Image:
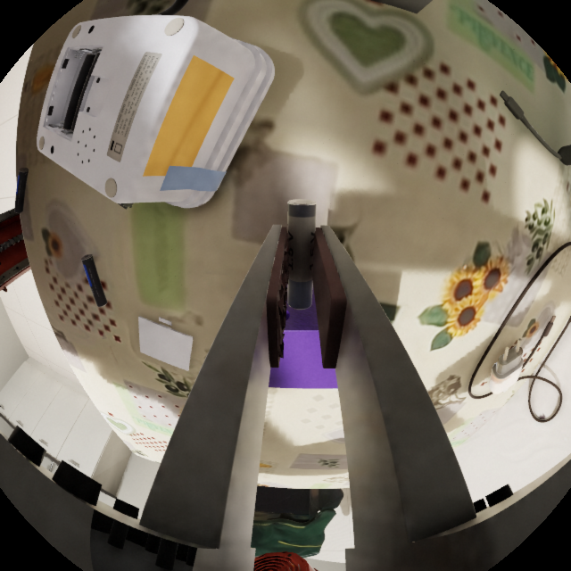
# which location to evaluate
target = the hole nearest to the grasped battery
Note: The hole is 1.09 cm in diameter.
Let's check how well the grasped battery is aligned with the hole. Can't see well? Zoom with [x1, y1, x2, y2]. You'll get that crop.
[250, 210, 390, 350]
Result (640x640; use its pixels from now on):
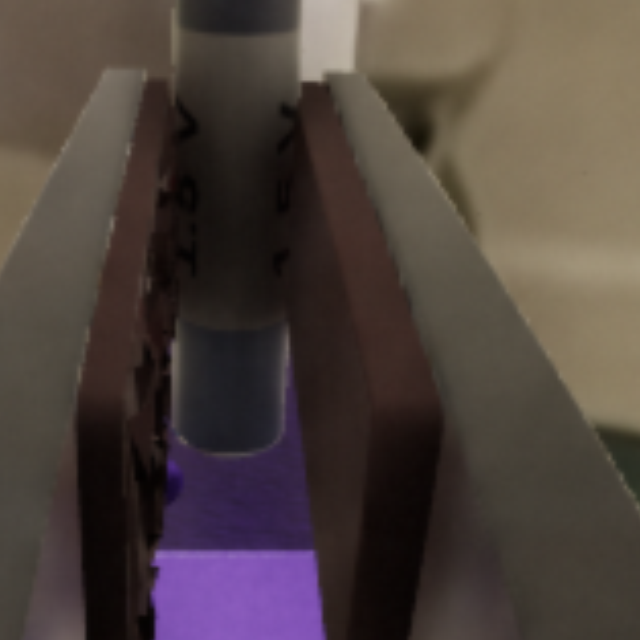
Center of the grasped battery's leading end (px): (228, 440)
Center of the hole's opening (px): (127, 484)
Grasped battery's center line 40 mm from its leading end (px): (238, 10)
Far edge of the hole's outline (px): (126, 453)
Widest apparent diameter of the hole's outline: 113 px
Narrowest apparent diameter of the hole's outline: 65 px
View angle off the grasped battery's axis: 57°
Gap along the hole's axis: 4.4 mm
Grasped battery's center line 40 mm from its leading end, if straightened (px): (192, 12)
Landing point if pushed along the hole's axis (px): (230, 478)
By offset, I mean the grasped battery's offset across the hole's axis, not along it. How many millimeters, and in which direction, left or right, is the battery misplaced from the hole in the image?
9.9 mm, right
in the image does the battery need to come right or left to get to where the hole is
left
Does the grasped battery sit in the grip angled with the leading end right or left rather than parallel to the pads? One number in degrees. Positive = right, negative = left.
0
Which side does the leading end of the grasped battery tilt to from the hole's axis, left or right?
Left
